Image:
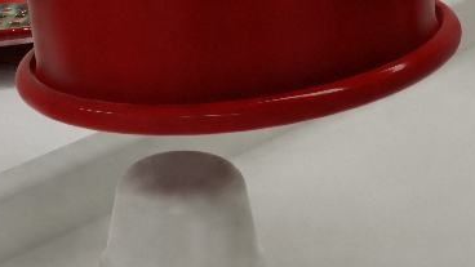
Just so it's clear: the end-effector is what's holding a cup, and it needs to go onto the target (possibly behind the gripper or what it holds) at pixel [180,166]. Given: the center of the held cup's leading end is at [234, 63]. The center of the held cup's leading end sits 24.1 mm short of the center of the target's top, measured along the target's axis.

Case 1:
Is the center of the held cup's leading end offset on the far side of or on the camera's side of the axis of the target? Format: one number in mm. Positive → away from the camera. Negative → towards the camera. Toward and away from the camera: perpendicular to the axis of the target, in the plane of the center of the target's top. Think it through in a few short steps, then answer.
Lower end at [234, 63], target at [180, 166]
Gap along the axis ≈ 24.1 mm
Pushed straight on, it lands at [236, 169]
Its miss has a component of 4.1 px towards the camera
Scale that way ≈ 1.81 px/mm
Offset = 4.1 / 1.81 = 2.3 mm
Final answer: -2.3

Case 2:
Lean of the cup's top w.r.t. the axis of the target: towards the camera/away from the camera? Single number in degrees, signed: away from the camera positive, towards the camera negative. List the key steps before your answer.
Lower end at [234, 63]
10 mm back along its center line: [229, 17]
If it were straight, that would be at [233, 17]
The difference has a component of 0.6 px away from the camera
At about 1.47 px/mm, that's 0.6 / 1.47 = 0.4 mm
Its top leans asin(0.4 / 10) = 2° that way, so its lower end points towards the camera
Final answer: 2

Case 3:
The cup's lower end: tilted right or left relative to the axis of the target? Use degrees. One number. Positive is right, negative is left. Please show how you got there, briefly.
Lower end at [234, 63]
10 mm back along its center line: [229, 17]
If it were straight, that would be at [233, 17]
The difference has a component of 4.2 px left
At about 4.87 px/mm, that's 4.2 / 4.87 = 0.9 mm
Its top leans asin(0.9 / 10) = 5° that way, so its lower end points right
Final answer: 5

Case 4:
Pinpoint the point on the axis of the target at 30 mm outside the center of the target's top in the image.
[176, 35]

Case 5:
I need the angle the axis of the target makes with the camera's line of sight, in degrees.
67

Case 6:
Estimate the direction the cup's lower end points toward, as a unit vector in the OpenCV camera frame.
[0.15, 0.91, 0.38]

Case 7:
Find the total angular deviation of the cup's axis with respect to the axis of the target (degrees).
5
